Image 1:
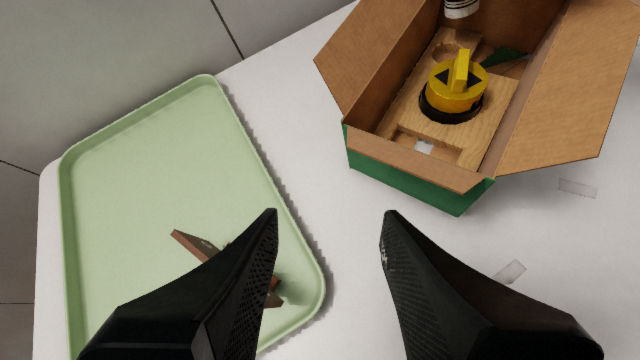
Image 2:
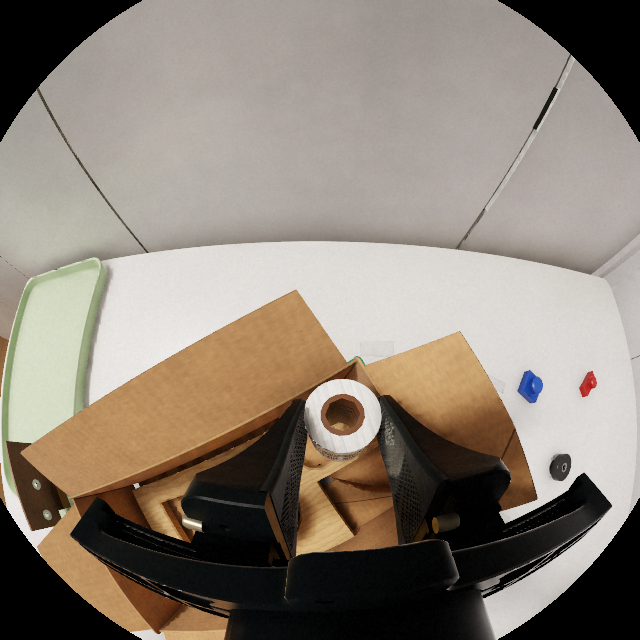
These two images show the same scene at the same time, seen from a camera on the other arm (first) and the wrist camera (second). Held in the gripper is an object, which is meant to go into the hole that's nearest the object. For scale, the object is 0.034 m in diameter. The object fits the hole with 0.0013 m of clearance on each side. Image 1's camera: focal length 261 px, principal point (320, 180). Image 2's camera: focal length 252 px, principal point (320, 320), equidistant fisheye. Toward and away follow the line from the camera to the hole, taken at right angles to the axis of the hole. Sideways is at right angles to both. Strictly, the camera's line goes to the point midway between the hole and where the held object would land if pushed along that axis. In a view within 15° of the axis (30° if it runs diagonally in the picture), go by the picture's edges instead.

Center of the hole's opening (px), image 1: (447, 53)
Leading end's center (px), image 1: (461, 10)
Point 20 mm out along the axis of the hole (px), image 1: (452, 38)
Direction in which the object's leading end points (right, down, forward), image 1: [0.35, 0.57, 0.74]
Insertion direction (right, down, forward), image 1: [0.19, 0.41, 0.89]
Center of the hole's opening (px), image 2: (315, 445)
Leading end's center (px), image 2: (339, 434)
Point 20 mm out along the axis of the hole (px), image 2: (315, 448)
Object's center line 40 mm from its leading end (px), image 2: (342, 417)
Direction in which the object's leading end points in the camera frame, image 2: [0.05, 0.60, 0.80]
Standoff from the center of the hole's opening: 41 mm
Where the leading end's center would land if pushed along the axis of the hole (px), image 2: (334, 429)
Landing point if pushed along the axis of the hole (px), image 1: (451, 42)

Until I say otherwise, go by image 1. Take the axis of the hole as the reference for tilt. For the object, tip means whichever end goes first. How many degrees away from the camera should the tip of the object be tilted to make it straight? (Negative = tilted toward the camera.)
8°

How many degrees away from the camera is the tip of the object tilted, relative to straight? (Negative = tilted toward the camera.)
-8°

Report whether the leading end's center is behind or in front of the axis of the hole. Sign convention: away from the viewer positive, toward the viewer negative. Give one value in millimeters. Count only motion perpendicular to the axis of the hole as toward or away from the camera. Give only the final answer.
19

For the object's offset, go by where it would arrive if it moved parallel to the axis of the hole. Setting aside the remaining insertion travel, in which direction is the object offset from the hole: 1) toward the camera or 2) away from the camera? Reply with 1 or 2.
2

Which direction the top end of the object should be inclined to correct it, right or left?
It should be inclined to the right.

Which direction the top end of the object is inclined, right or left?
It is inclined to the left.

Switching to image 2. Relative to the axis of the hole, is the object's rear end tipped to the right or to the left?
Left
